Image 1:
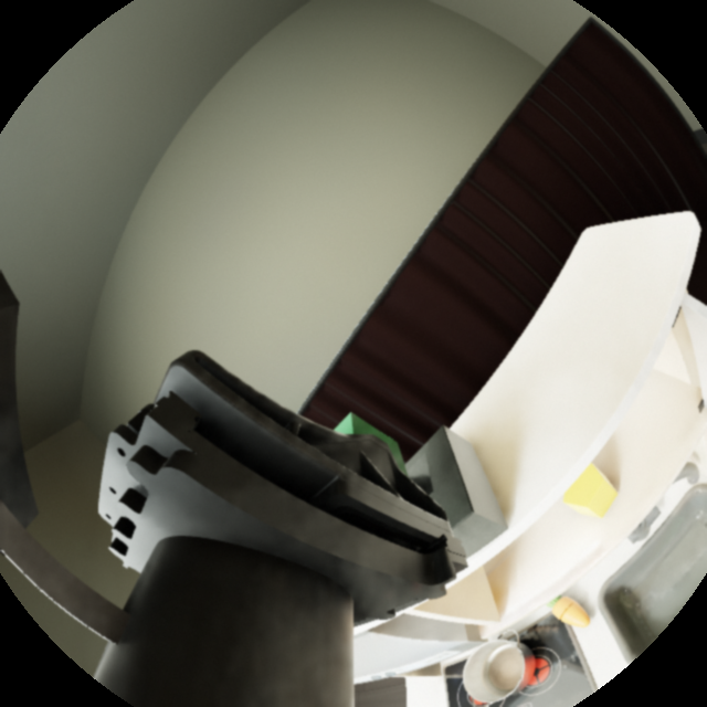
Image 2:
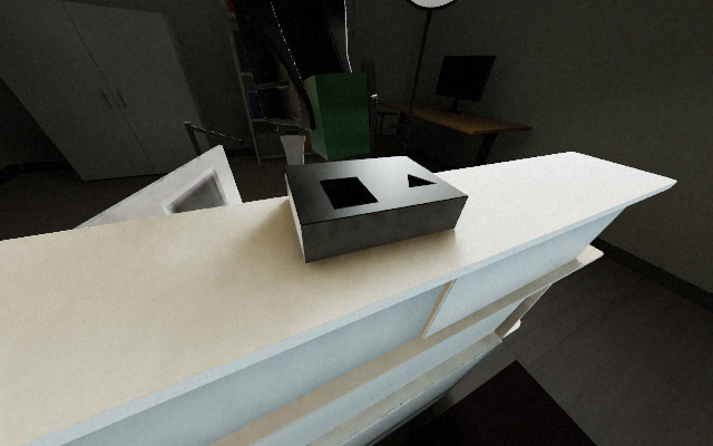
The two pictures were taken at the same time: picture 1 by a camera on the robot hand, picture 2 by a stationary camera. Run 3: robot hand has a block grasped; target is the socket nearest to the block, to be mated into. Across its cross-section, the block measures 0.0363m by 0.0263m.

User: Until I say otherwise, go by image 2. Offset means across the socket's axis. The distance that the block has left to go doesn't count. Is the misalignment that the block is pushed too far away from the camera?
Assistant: Yes

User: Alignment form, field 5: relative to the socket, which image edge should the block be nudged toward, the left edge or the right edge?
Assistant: Right edge

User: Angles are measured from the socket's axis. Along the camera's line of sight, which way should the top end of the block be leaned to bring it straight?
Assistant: Toward the camera

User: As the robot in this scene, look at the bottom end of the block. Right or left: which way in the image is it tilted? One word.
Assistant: right

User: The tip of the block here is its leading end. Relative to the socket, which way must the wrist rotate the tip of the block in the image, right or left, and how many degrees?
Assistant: Left, 8 degrees

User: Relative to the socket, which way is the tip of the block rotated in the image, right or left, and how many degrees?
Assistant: Right, 8 degrees
